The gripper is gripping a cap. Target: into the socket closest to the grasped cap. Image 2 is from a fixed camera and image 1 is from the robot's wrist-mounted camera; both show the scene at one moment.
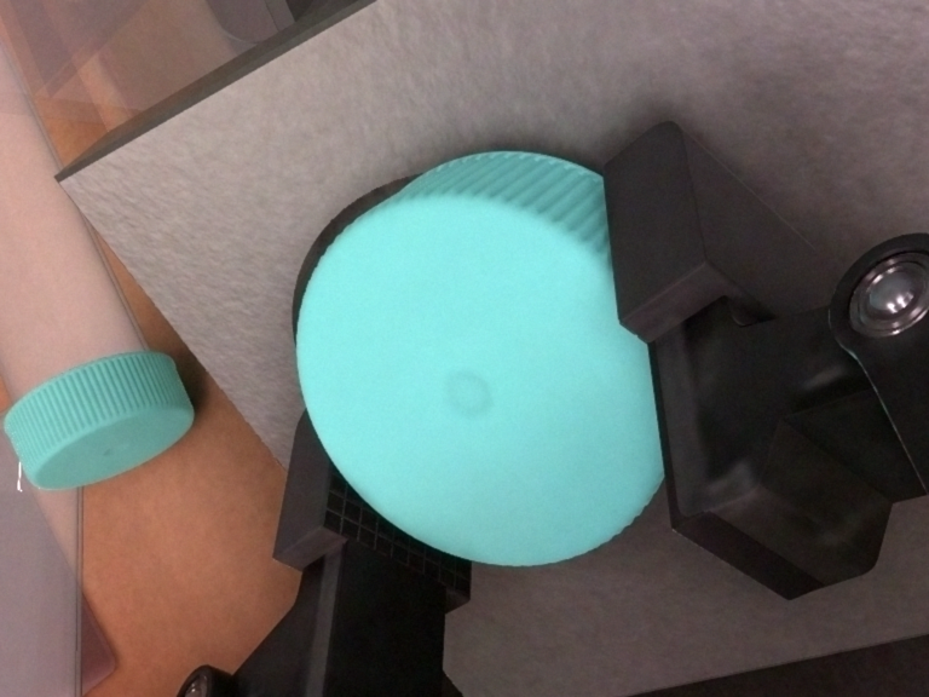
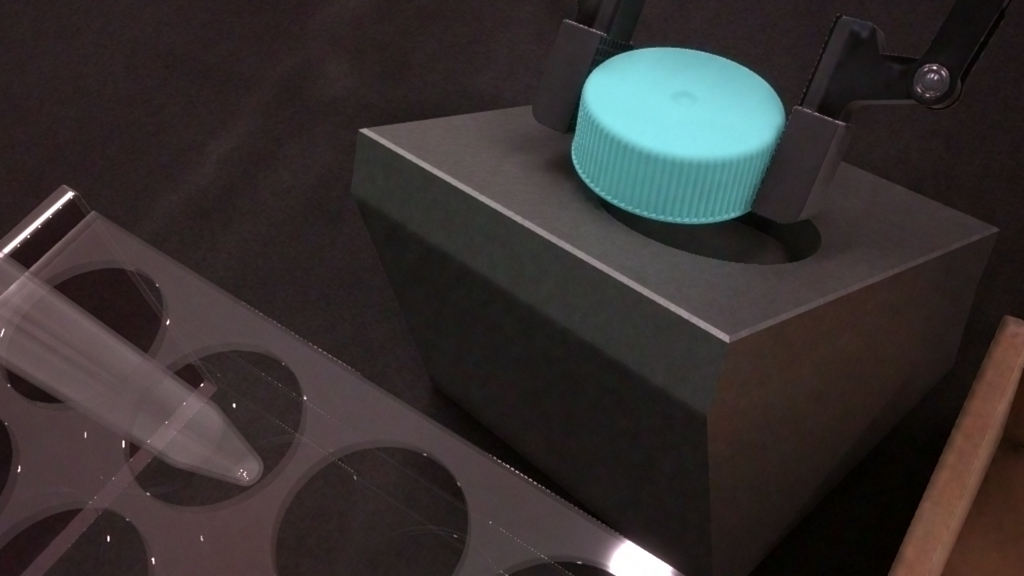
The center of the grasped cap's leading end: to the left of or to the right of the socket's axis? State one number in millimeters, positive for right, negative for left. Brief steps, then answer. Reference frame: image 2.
Leading end at (672, 160), socket at (707, 211)
Gap along the axis ≈ 7.0 mm
Pushed straight in, it lands at (662, 197)
Its miss has a component of 46.7 px left
Scale that way ≈ 5.75 px/mm
Offset = 46.7 / 5.75 = 8.1 mm
=> -8.1

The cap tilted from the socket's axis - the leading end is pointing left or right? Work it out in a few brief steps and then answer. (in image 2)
Leading end at (672, 160)
10 mm back along its center line: (682, 112)
If it were straight, that would be at (686, 105)
The difference has a component of 2.1 px left
At about 5.96 px/mm, that's 2.1 / 5.96 = 0.4 mm
Its rear end leans asin(0.4 / 10) = 2° that way, so its leading end points right
=> right

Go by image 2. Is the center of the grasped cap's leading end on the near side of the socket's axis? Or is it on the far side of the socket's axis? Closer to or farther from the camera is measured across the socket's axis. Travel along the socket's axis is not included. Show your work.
Image 2: leading end at (672, 160), socket at (707, 211)
Image 1: leading end at (521, 338), socket at (480, 350)
Let g be the gap along the axis, d the offset away from image 2's camera, and s the offset to the right in image 2
s ≈ -8.1 mm
In image 2 it looks 7.0 mm out along the axis: 0.94 g + 0.35 d + 0.01 s = 7.0
In image 1 it looks 3.4 mm across the axis (right is positive): 0.97 d - 0.25 s = 3.4
Solving: g = 7.0 mm, d = 1.4 mm
=> far side

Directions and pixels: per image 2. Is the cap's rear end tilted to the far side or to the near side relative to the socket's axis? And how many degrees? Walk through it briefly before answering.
If it were straight, the cap would be seen about 71° from end-on
It's seen about 55° from end-on
Its rear end leans 71 - 55 = 16° to the near side, so its leading end points to the far side
=> 16 degrees to the near side
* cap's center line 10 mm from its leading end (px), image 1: (479, 382)
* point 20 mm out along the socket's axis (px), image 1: (442, 477)
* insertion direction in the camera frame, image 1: [0.17, -0.55, 0.81]
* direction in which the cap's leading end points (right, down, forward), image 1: [0.40, -0.37, 0.84]
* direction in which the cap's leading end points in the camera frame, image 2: [-0.07, 0.74, 0.67]
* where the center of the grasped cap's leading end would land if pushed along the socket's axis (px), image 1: (530, 300)

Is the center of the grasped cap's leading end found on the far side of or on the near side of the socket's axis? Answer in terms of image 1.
near side

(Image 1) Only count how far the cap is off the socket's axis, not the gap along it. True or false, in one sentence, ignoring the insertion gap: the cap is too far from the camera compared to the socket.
False, it is not too far from the camera.

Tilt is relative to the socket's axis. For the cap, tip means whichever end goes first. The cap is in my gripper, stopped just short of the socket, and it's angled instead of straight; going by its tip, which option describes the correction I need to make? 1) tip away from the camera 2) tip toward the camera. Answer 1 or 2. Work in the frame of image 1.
2

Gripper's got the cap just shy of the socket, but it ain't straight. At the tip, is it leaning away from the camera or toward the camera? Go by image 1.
Away
